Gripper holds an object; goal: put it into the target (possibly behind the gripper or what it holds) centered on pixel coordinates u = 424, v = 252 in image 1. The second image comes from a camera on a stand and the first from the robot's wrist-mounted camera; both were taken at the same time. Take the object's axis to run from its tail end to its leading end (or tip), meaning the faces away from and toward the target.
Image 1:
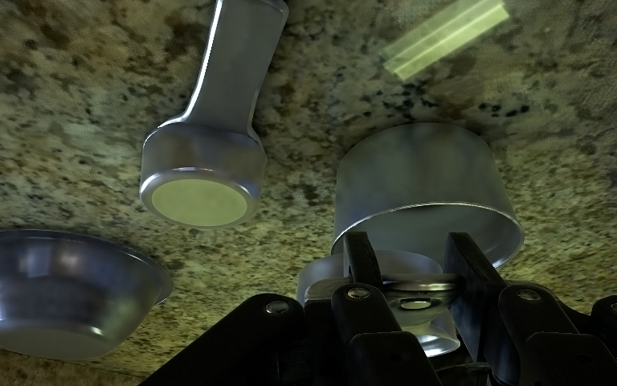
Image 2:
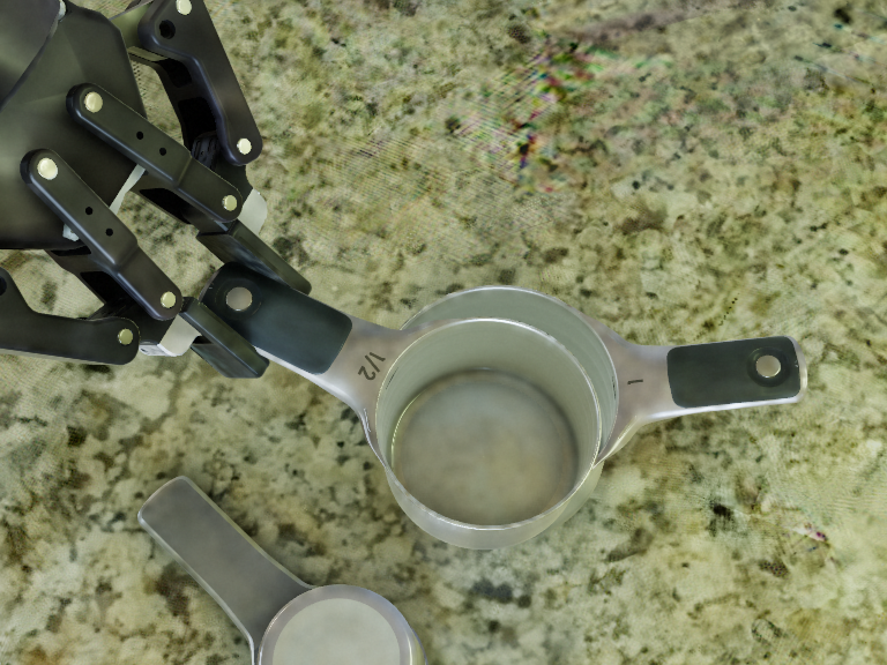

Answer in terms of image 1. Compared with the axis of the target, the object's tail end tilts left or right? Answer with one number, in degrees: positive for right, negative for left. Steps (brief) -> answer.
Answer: Leading end at [369, 272]
10 mm back along its center line: [370, 293]
If it were straight, that would be at [370, 293]
The difference has a component of 0.5 px left
At about 2.21 px/mm, that's 0.5 / 2.21 = 0.2 mm
Its tail end leans asin(0.2 / 10) = 1° that way, so its leading end points right
=> -1
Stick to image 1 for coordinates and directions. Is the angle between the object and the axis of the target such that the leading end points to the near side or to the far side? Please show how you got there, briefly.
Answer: If it were straight, the object would be seen about 66° from end-on
It's seen about 73° from end-on
Its tail end leans 73 - 66 = 7° to the far side, so its leading end points to the near side
=> Near side
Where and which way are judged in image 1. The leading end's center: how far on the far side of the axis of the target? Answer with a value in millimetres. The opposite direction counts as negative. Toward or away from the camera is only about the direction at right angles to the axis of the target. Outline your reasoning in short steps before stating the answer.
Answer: Image 1: leading end at [369, 272], target at [424, 252]
Image 2: leading end at [482, 457], target at [495, 394]
Let g be the gap along the axis, d the offset away from image 1's camera, and s the offset to the right in image 1
s ≈ -26.3 mm
In image 1 it looks 6.1 mm out along the axis: 0.9 g + 0.43 d + 0.03 s = 6.1
In image 2 it looks -6.7 mm across the axis (right is positive): 0.94 d + 0.34 s = -6.7
Solving: g = 6.5 mm, d = 2.4 mm
=> +2.4
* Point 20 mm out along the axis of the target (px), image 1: [430, 293]
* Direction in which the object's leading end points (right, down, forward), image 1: [-0.01, -0.90, 0.44]
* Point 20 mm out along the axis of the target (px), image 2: [492, 369]
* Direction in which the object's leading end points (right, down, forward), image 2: [-0.03, 0.41, 0.91]
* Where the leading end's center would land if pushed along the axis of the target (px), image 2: [483, 464]
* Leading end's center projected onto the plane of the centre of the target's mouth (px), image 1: [368, 260]
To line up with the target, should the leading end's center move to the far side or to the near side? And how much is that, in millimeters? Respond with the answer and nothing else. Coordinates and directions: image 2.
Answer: 25.4 mm to the far side
